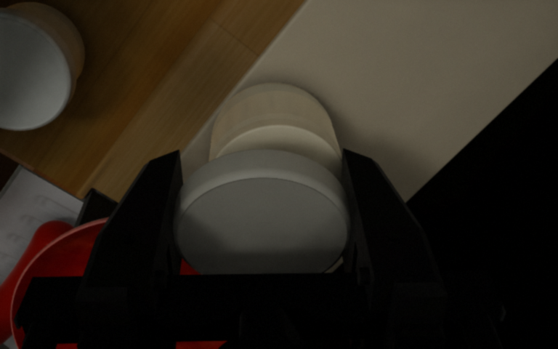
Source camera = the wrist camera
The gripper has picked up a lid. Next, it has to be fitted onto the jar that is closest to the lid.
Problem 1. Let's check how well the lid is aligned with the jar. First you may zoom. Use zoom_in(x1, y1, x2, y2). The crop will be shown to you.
zoom_in(60, 9, 400, 349)
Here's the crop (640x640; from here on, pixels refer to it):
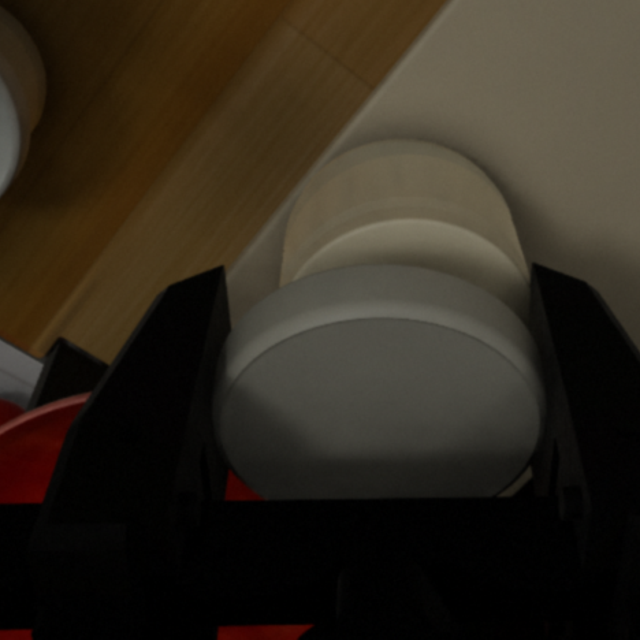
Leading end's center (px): (379, 385)
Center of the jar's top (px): (408, 341)
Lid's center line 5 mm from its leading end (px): (380, 412)
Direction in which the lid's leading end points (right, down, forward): [-0.03, -0.68, 0.73]

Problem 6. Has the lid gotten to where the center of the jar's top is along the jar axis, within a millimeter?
No
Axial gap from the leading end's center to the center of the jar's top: 0.011 m
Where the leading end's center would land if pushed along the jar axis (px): (378, 345)

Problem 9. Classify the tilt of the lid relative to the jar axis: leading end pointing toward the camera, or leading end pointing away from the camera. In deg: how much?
Toward, 14.5 degrees

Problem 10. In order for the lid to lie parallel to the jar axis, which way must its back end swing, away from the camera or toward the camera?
Toward
